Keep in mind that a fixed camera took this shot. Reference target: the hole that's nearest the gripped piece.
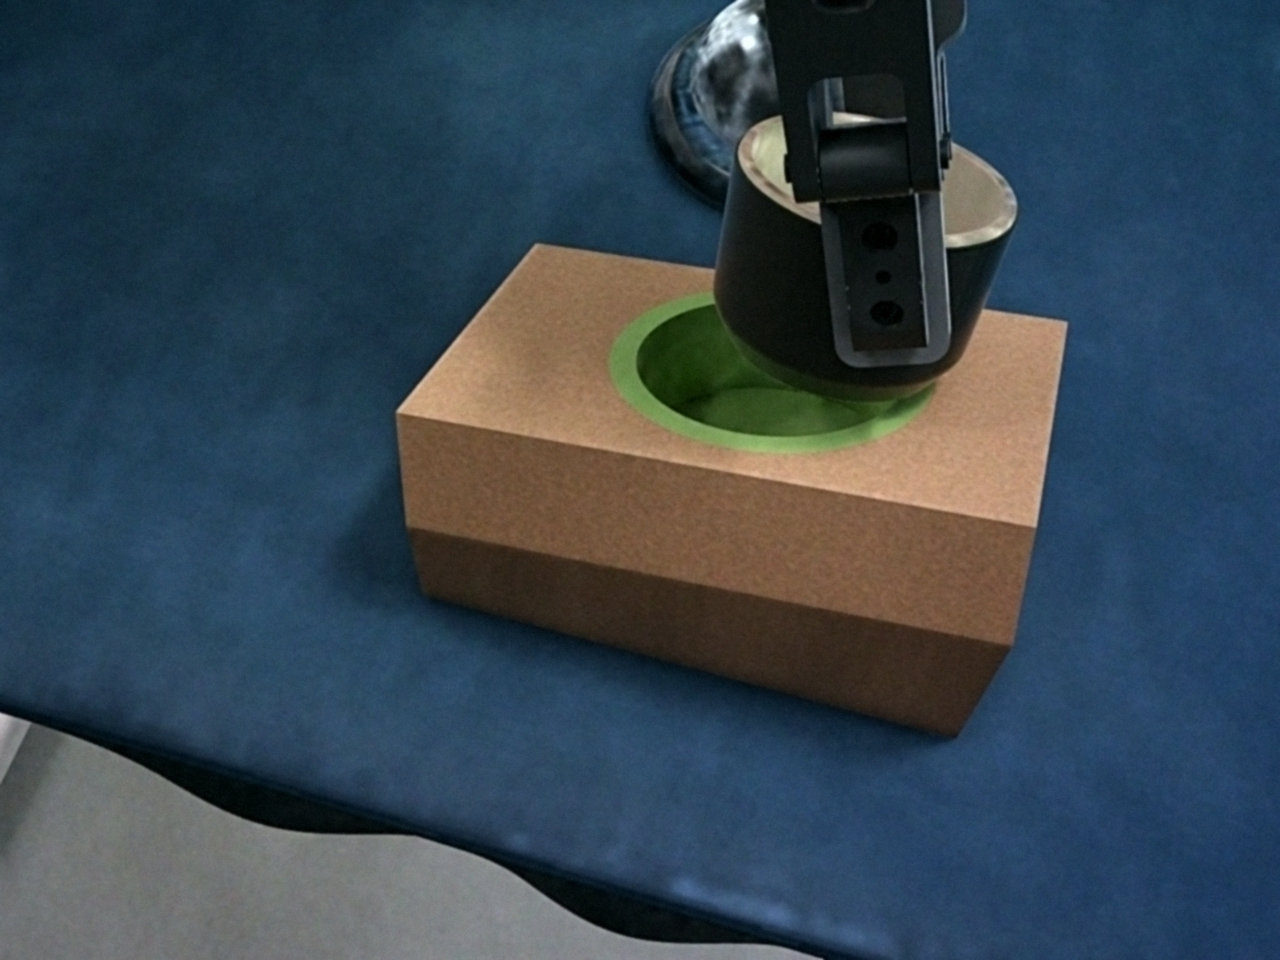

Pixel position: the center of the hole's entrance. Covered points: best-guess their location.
(771, 363)

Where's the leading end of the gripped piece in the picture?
(831, 342)

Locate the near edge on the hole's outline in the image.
(762, 436)

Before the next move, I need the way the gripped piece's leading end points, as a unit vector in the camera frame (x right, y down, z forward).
[-0.16, 0.79, 0.59]

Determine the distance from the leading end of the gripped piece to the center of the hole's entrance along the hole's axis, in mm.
6.9 mm

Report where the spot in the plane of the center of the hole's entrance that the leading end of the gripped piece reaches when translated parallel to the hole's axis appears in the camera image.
(828, 369)

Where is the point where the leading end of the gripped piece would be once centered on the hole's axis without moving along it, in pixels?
(773, 336)

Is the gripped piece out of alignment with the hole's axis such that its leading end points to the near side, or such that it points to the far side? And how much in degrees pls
far side, 0.9°

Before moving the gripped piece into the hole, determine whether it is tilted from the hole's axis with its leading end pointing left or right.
left

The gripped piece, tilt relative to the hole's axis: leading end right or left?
left

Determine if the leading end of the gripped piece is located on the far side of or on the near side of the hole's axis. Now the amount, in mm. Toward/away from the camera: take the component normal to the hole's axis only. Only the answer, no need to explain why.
near side, 1.0 mm

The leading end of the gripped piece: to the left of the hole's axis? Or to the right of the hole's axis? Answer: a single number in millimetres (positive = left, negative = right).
-12.9
